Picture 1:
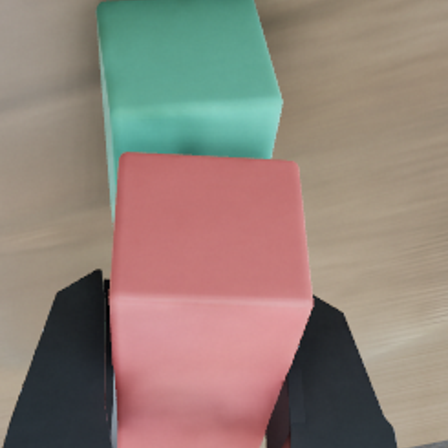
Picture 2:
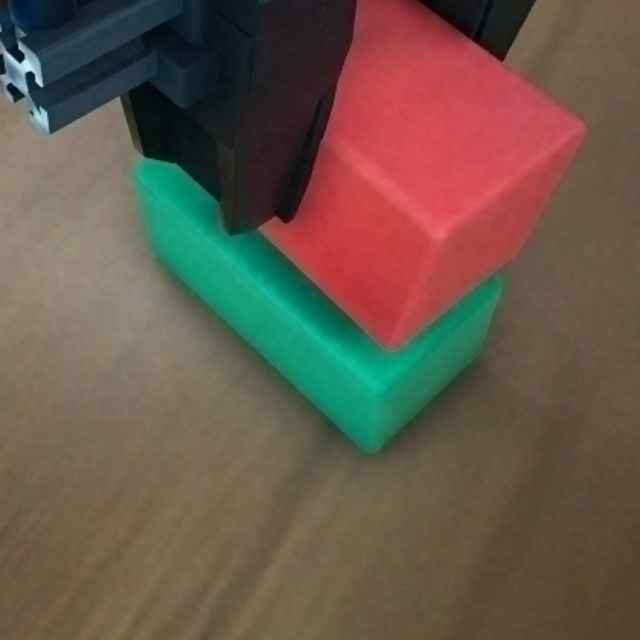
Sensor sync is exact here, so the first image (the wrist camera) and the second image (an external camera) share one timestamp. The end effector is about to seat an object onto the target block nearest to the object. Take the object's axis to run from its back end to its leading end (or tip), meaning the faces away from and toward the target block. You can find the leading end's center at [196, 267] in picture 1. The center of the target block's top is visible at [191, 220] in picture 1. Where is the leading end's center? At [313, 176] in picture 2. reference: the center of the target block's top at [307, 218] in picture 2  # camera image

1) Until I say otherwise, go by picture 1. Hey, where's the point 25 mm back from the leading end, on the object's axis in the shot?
[196, 378]
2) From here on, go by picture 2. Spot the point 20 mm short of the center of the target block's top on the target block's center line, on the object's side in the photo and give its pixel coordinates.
[307, 147]
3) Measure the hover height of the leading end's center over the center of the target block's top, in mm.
11.9 mm
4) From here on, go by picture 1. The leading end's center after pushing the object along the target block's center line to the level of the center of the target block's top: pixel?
[187, 219]
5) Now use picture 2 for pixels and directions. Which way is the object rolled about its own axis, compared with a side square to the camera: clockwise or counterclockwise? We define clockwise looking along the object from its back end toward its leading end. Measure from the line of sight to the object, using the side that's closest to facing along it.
clockwise
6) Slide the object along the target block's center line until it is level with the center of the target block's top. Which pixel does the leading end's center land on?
[313, 217]
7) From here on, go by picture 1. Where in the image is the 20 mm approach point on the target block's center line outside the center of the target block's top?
[206, 302]
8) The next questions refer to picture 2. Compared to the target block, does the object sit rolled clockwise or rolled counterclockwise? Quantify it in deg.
clockwise, 1 degree
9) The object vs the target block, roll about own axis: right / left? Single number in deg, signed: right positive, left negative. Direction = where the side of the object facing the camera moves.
-1
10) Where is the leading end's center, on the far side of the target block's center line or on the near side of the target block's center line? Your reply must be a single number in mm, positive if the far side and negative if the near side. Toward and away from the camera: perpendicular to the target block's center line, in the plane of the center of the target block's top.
0.2
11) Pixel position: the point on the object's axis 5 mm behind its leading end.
[318, 156]
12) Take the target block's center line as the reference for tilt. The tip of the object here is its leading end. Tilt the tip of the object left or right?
Right
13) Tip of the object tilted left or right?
Left
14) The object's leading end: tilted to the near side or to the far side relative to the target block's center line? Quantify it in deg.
near side, 4 degrees
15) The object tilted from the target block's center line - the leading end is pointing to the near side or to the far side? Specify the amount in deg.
near side, 4 degrees
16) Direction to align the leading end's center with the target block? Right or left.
left
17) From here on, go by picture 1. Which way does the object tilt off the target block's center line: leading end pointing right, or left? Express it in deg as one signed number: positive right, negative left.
8
